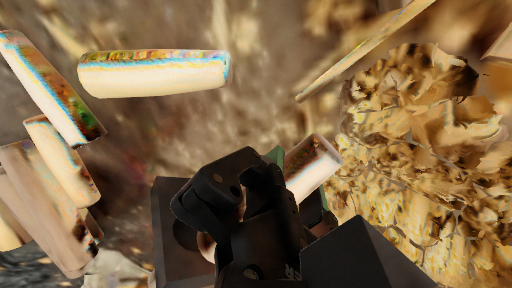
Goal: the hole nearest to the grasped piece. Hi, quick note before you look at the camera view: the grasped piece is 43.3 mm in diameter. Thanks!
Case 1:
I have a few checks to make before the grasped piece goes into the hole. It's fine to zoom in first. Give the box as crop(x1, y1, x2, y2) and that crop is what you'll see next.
crop(120, 38, 370, 288)
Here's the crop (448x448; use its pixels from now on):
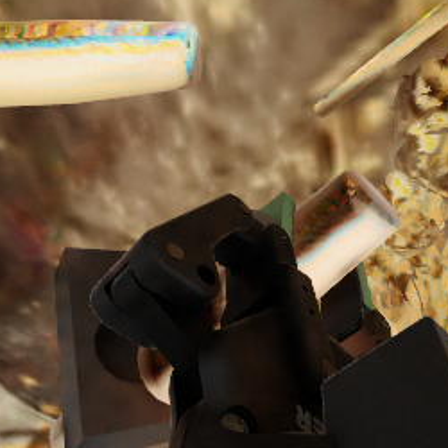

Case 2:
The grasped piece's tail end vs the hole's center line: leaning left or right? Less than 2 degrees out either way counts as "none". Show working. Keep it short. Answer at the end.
Leading end at (169, 367)
50 mm back along its center line: (225, 319)
If it were straight, that would be at (207, 314)
The difference has a component of 18.9 px right
At about 1.93 px/mm, that's 18.9 / 1.93 = 9.8 mm
Its tail end leans asin(9.8 / 50) = 11° that way, so its leading end points left
Answer: right

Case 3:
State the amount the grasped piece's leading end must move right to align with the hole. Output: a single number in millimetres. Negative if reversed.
-23.6

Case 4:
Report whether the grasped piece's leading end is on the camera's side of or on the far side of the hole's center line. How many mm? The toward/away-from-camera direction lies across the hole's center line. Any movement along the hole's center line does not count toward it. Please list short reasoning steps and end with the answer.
Leading end at (169, 367), hole at (136, 343)
Gap along the axis ≈ 7.0 mm
Pushed straight in, it lands at (164, 374)
Its miss has a component of 9.3 px towards the camera
Scale that way ≈ 1.51 px/mm
Offset = 9.3 / 1.51 = 6.2 mm
Answer: camera's side, 6.2 mm

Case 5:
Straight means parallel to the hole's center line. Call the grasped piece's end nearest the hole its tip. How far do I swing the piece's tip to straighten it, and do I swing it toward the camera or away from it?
7°, away from the camera
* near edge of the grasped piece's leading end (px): (152, 397)
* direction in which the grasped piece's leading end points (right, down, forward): [-0.66, 0.66, 0.35]
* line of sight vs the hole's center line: 38 degrees
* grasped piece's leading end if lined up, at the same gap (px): (140, 336)
